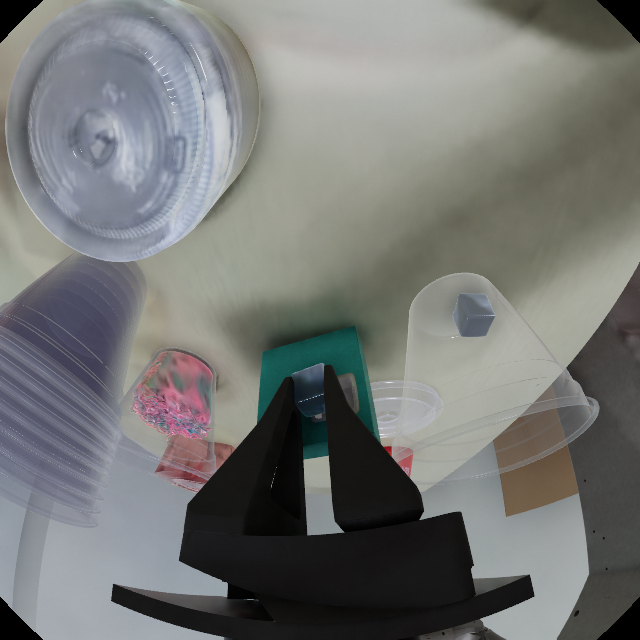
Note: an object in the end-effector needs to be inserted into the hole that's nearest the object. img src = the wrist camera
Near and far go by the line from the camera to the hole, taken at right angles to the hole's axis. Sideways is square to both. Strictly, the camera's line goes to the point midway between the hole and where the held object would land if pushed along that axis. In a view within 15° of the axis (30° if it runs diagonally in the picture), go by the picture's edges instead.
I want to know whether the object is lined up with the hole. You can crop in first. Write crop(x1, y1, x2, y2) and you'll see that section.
crop(290, 350, 390, 450)
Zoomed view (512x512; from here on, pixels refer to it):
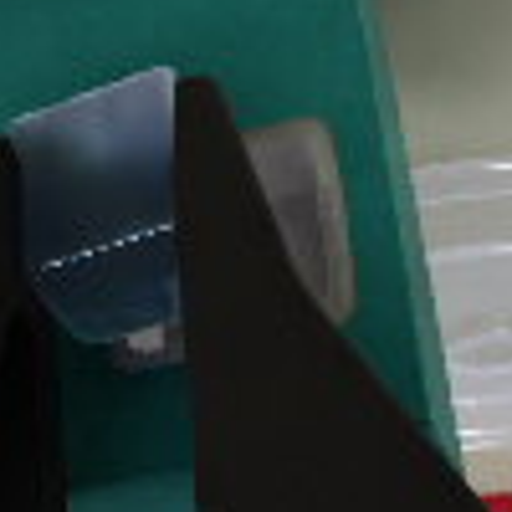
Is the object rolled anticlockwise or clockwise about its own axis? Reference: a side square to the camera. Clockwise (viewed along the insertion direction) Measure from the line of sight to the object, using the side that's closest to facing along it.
clockwise
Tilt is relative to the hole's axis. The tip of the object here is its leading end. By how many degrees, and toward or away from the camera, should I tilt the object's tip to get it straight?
4 degrees, toward the camera.
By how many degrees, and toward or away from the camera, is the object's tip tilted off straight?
4 degrees, away from the camera.
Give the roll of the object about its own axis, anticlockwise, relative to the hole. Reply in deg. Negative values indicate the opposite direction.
7
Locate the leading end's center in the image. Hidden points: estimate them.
(159, 247)
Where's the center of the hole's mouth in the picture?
(222, 240)
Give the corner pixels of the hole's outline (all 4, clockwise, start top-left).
(117, 178), (312, 129), (338, 308), (126, 355)
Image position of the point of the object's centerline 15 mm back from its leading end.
(107, 180)
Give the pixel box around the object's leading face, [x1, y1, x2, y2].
[59, 144, 267, 354]
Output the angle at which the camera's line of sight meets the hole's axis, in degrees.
33°
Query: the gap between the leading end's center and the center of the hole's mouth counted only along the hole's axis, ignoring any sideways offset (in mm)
2.6 mm
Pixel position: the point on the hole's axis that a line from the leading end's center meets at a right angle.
(213, 229)
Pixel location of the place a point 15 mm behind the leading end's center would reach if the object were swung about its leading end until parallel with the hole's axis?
(103, 173)
